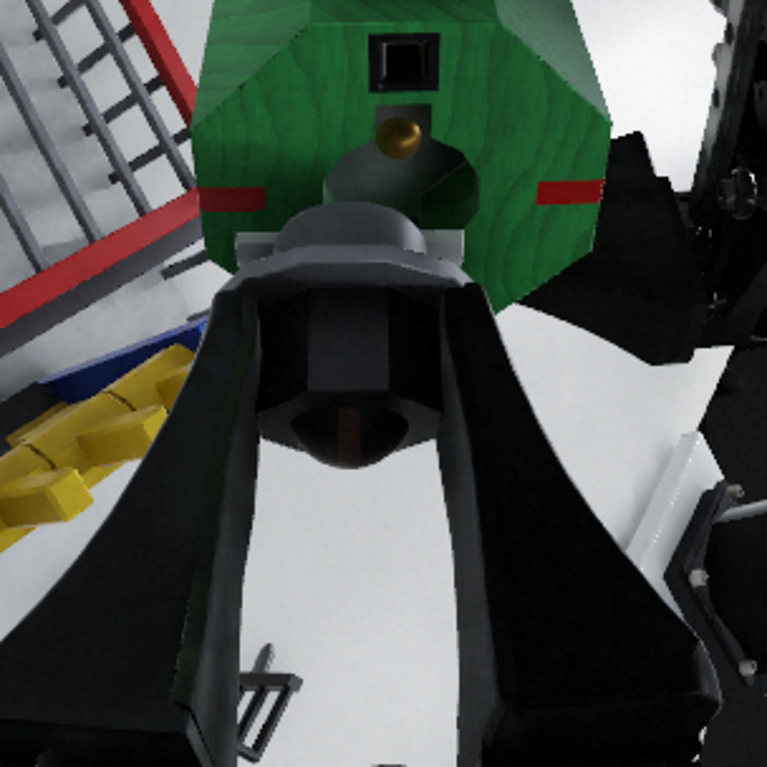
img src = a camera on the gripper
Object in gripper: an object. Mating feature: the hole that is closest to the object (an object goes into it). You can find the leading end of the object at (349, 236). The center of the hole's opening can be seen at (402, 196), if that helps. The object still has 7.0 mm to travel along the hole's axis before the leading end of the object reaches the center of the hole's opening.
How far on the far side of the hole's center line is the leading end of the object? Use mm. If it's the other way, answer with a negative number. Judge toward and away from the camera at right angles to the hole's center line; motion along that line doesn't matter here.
2
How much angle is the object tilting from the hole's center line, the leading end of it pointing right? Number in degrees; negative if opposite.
1
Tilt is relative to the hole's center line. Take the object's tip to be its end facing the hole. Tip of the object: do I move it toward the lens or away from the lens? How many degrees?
Away from the lens, 15°
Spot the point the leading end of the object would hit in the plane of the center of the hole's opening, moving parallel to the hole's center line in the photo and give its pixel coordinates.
(349, 207)
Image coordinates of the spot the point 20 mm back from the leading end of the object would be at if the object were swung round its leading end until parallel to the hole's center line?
(350, 332)
